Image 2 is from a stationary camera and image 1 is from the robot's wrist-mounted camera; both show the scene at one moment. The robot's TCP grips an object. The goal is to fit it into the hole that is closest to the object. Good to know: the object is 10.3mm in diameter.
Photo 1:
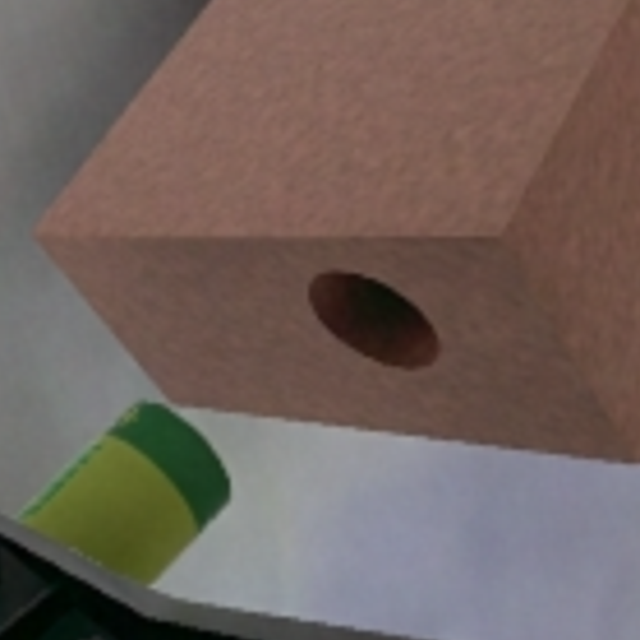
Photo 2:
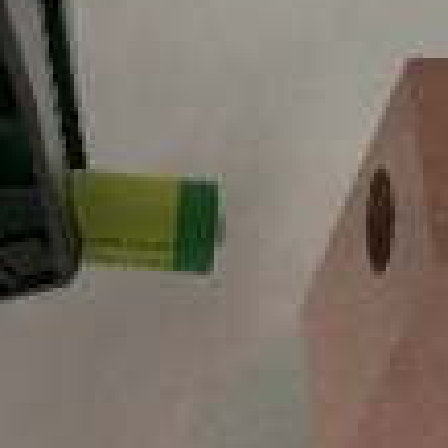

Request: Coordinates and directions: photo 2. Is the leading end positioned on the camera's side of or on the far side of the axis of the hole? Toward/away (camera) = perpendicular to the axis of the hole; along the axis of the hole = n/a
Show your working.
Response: Photo 2: leading end at (225, 229), hole at (379, 221)
Photo 1: leading end at (193, 440), hole at (372, 321)
Let g be the gap along the axis, d the offset away from photo 2's camera, and s the offset downward in photo 2
s ≈ 1.2 mm
In photo 2 it looks 16.4 mm out along the axis: 0.97 g + 0.26 d = 16.4
In photo 1 it looks -7.1 mm across the axis (right is positive): -0.96 d + 0.27 s = -7.1
Solving: g = 14.8 mm, d = 7.7 mm
Answer: far side
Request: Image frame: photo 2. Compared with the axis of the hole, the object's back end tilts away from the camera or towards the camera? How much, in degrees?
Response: away, 11 degrees
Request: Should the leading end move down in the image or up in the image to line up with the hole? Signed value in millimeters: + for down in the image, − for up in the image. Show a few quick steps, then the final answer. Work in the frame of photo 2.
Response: Leading end at (225, 229), hole at (379, 221)
Gap along the axis ≈ 15.0 mm
Pushed straight in, it lands at (361, 232)
Its miss has a component of 11.5 px down in the image
Scale that way ≈ 9.41 px/mm
Offset = 11.5 / 9.41 = 1.2 mm
Answer: -1.2
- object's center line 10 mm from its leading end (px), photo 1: (102, 532)
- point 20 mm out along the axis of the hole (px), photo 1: (249, 534)
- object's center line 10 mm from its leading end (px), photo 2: (131, 221)
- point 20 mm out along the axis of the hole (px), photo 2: (194, 217)
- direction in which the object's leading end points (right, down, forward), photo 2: [1.00, 0.09, -0.01]
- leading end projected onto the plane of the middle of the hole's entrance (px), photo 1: (286, 292)
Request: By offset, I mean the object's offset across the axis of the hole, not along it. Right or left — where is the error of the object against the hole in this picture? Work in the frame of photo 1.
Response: Left
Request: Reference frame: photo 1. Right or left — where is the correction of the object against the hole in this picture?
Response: Right
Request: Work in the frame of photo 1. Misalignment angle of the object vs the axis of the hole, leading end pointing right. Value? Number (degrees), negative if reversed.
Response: 11
